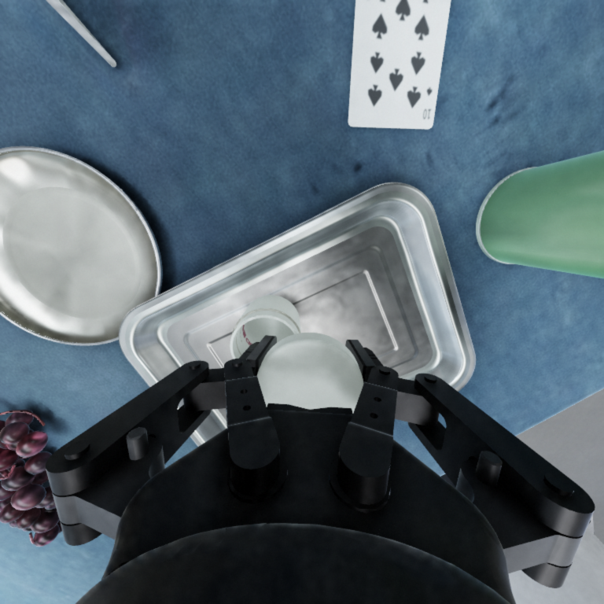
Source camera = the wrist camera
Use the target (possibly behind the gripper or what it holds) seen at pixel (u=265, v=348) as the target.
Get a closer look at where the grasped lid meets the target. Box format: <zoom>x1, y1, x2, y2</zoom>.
<zoom>150, 250, 410, 510</zoom>
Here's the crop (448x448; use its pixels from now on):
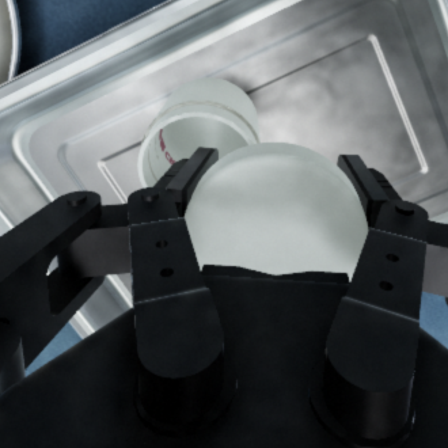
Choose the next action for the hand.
Tilt the grasped lid's tail end 5.0° to the right and 3.5° away from the viewer, pivoting on its leading end. Move the grasped lid 26.6 mm to the left and 0.6 mm toward the viewer. Then guide it straight on.
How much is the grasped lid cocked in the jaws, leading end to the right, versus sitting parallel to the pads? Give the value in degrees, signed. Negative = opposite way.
+0.3
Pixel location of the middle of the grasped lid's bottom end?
(275, 223)
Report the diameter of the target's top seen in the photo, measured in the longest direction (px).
123 px
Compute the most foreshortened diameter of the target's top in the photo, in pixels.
109 px
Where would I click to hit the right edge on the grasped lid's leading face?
(362, 231)
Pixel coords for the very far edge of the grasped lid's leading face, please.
(267, 296)
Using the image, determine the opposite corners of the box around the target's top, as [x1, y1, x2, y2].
[137, 112, 259, 221]
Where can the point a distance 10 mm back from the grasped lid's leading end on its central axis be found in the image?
(274, 242)
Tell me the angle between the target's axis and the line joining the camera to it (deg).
29.1°
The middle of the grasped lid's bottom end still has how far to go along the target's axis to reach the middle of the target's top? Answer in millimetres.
29.8 mm
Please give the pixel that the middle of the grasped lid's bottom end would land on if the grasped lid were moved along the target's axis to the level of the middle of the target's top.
(270, 174)
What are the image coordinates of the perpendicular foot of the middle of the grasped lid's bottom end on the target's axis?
(187, 217)
